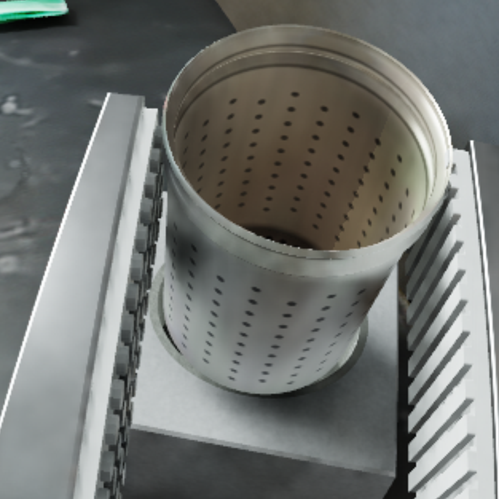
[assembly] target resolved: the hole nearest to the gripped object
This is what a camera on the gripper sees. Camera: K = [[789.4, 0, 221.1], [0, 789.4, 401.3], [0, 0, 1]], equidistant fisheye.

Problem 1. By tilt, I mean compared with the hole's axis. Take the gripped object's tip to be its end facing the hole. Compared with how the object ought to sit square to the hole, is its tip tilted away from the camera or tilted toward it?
Away from the camera
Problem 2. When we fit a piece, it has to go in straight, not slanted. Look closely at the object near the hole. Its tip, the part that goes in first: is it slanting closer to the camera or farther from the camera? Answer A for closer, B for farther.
B
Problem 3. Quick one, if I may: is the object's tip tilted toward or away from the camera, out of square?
Away
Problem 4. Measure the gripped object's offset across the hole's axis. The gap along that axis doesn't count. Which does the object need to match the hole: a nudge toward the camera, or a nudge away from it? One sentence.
It needs a nudge away from the camera.
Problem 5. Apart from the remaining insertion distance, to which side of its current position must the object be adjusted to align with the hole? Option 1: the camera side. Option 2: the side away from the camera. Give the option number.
2
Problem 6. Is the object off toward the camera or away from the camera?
toward the camera
